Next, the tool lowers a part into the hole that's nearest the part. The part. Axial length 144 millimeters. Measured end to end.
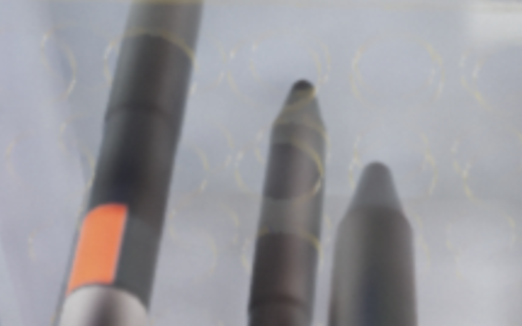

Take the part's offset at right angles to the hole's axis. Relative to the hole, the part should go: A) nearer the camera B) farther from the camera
A
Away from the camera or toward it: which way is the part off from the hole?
away
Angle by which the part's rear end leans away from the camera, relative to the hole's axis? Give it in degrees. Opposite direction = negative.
1
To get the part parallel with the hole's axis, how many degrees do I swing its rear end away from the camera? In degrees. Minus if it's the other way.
-1
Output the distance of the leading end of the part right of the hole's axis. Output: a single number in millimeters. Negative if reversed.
-2.6
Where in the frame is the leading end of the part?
(376, 168)
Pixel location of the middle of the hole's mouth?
(397, 79)
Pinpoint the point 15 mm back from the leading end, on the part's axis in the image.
(374, 246)
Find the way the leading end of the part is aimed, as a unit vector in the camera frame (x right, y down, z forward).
[0.02, -0.78, 0.62]
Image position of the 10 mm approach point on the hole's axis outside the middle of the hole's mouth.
(396, 123)
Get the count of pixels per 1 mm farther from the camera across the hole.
6.2
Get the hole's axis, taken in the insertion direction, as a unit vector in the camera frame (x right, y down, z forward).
[0.02, -0.77, 0.64]
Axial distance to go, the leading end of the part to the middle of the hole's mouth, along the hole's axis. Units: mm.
16.8 mm
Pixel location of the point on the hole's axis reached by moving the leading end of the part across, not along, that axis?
(396, 154)
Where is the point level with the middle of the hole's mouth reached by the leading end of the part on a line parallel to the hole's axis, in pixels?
(378, 93)
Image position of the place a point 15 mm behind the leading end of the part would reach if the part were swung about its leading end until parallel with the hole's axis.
(374, 244)
